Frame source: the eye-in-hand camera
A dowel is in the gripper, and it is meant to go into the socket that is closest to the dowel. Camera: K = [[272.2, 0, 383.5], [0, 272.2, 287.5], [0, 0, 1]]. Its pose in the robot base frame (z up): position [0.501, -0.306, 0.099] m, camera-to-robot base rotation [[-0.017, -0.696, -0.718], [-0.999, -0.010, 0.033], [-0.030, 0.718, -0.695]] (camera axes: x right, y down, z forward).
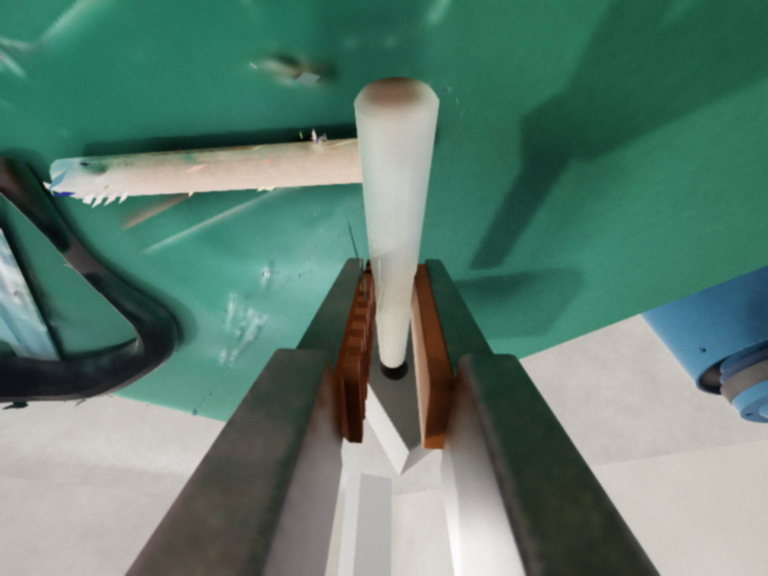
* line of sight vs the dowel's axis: 19°

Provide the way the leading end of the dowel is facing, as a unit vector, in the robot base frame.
[-0.98, 0.00, -0.20]

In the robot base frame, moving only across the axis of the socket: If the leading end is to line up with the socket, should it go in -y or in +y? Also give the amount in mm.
-y, 2 mm
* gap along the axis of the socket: 9 mm
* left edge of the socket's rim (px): (382, 365)
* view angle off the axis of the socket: 28°
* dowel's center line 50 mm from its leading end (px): (393, 294)

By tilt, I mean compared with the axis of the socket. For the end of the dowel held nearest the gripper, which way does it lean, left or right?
left

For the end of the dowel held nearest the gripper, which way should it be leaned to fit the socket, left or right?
right
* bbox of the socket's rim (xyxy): [381, 356, 407, 379]
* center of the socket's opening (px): (394, 367)

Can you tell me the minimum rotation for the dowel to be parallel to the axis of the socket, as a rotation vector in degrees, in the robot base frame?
[1, 11, -3]
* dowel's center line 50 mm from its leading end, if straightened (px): (403, 267)

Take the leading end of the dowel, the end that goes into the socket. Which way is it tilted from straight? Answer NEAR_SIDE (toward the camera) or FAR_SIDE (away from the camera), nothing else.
FAR_SIDE
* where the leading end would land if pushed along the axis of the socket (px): (391, 366)
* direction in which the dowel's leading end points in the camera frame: [0.02, 0.54, 0.84]
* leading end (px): (392, 356)

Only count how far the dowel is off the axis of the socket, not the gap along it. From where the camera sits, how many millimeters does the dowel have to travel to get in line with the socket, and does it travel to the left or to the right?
2 mm, to the right
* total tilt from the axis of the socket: 12°
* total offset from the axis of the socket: 2 mm
